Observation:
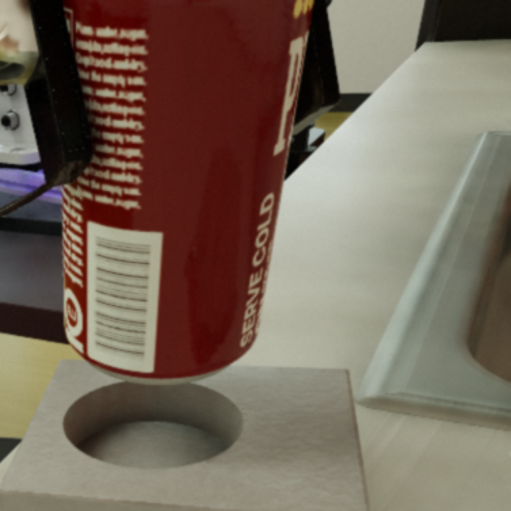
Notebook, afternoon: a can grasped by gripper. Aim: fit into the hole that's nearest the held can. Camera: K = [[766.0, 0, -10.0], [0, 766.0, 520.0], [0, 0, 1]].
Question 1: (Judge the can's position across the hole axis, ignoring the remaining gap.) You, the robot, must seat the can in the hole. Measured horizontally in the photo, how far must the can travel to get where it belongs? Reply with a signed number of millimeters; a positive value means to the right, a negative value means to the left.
-1.5 mm
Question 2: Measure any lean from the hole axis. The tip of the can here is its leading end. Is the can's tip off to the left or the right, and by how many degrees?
The left, 2°
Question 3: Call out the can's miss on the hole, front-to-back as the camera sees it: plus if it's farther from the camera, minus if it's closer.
-3.8 mm
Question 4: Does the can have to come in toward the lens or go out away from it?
out
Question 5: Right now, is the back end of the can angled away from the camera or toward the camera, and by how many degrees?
Toward the camera, 5 degrees
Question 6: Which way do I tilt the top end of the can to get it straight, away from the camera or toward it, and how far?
Away from the camera, 5 degrees
